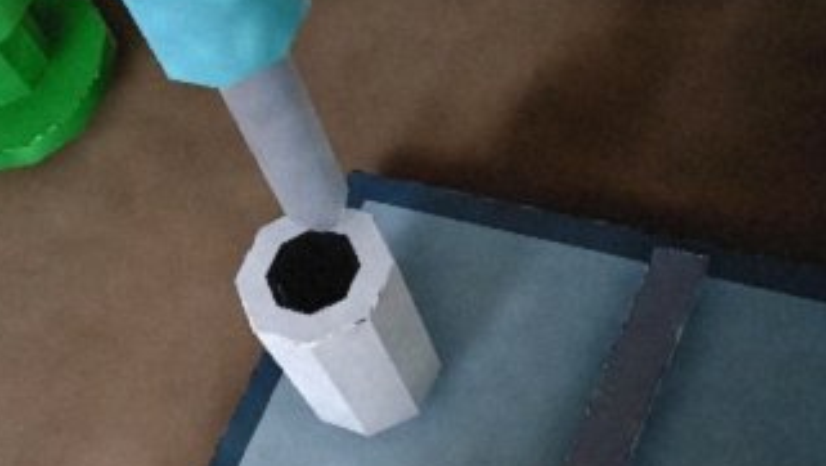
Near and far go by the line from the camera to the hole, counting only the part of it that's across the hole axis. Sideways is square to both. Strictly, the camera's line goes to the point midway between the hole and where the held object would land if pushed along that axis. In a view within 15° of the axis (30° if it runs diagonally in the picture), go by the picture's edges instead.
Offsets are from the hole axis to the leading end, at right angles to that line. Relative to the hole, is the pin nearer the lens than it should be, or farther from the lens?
Farther
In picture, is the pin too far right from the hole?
Yes
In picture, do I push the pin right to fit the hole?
No
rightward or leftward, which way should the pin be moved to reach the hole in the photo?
leftward
